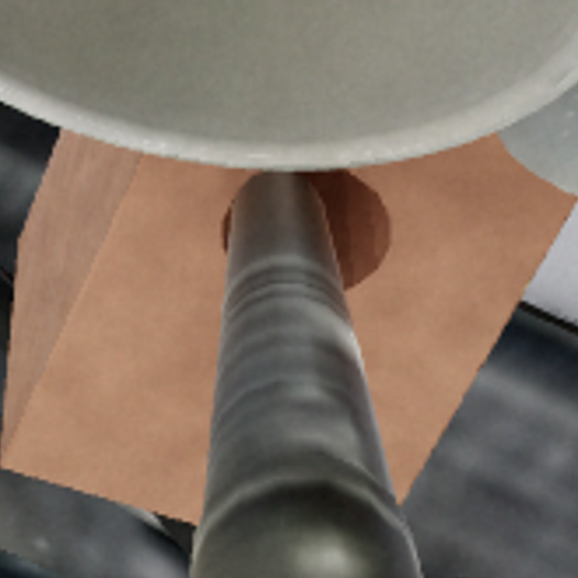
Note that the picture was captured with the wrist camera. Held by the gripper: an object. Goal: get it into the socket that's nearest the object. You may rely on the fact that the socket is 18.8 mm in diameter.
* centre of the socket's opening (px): (306, 232)
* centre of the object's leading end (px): (277, 205)
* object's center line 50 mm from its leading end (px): (292, 418)
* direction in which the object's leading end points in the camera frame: [0.07, -0.21, 0.97]
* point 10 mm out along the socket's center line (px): (310, 292)
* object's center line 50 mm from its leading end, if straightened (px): (296, 551)
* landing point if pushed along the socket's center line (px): (276, 183)
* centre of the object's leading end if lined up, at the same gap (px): (308, 255)

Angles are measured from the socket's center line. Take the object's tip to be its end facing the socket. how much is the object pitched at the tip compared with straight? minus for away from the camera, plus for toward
-17°

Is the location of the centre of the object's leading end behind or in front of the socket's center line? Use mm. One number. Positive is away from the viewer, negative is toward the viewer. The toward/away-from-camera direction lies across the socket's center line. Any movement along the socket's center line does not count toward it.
-7.2
